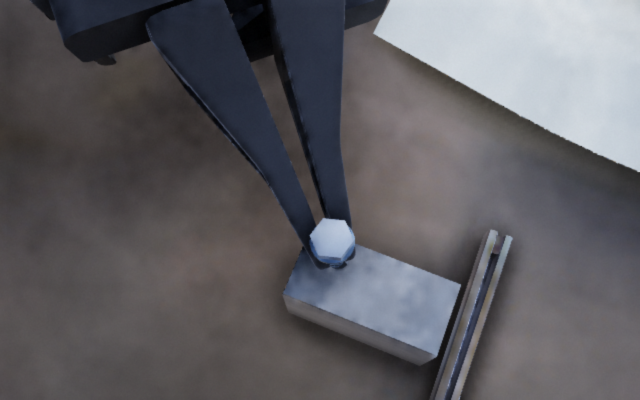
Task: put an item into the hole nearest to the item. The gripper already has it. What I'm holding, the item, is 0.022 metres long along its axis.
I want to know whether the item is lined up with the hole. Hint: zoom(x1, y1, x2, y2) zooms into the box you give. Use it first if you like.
zoom(290, 220, 390, 320)
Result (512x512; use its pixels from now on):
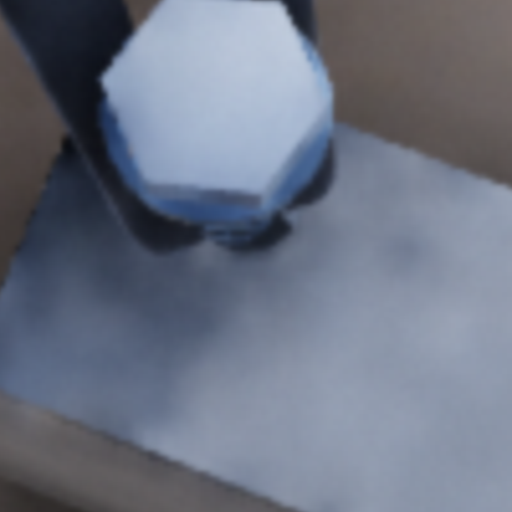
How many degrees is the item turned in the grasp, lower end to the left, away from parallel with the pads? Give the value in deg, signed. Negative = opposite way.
0
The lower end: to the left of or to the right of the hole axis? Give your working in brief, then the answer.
Lower end at (228, 194), hole at (245, 197)
Gap along the axis ≈ 11.1 mm
Pushed straight in, it lands at (225, 238)
Its miss has a component of 20.4 px to the left
Scale that way ≈ 16.74 px/mm
Offset = 20.4 / 16.74 = 1.2 mm
=> Left
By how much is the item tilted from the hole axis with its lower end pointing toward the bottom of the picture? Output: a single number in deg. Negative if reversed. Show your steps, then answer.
Lower end at (228, 194)
20 mm back along its center line: (215, 99)
If it were straight, that would be at (233, 102)
The difference has a component of 3.2 px toward the top of the picture
At about 19.08 px/mm, that's 3.2 / 19.08 = 0.2 mm
Its top leans asin(0.2 / 20) = 1° that way, so its lower end points toward the bottom of the picture
=> +1
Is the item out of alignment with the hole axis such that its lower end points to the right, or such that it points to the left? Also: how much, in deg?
3° right
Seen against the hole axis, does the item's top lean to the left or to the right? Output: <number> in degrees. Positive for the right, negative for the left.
-3
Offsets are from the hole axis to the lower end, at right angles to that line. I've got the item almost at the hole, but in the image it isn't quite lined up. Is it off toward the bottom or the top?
bottom
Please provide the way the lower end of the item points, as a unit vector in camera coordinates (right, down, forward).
[0.05, 0.33, 0.94]
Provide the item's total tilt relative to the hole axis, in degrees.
3
